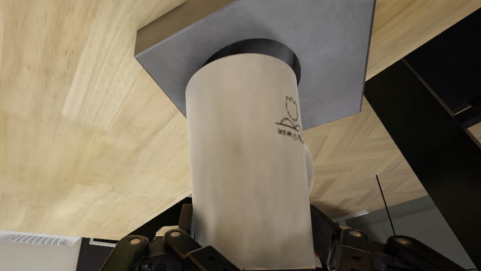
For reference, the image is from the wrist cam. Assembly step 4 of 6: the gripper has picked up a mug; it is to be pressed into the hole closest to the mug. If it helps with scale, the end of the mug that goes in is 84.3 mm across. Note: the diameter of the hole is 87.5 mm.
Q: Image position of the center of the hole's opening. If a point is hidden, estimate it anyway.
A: (246, 89)

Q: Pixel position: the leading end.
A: (239, 93)

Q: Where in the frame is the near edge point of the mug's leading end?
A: (227, 54)

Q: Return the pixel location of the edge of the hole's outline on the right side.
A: (300, 73)

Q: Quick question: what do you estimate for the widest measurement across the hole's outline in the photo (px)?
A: 111

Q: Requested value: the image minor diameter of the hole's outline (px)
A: 81

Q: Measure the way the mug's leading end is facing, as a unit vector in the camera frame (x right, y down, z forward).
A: [-0.02, -0.94, 0.33]

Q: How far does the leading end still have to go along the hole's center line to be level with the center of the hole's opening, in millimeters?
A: 10.6 mm

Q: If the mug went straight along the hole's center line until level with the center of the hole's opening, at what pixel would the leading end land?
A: (236, 84)

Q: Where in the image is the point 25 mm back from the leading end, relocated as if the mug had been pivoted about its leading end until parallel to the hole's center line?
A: (244, 117)

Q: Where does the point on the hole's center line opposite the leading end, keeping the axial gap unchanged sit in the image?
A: (248, 98)

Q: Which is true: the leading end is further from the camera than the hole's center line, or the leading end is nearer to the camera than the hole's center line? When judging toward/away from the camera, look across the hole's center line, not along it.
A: nearer

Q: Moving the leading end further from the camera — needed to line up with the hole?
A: yes

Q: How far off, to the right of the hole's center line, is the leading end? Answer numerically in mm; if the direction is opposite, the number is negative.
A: -6.0

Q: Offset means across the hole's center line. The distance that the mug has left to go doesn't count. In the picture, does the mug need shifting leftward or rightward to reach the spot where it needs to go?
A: It needs shifting rightward.

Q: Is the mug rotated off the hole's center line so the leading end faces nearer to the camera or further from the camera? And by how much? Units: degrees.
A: 11° nearer

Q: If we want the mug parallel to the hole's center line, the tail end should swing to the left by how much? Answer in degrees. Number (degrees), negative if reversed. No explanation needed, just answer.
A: -7

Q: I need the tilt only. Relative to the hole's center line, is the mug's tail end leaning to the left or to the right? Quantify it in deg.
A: 7° left
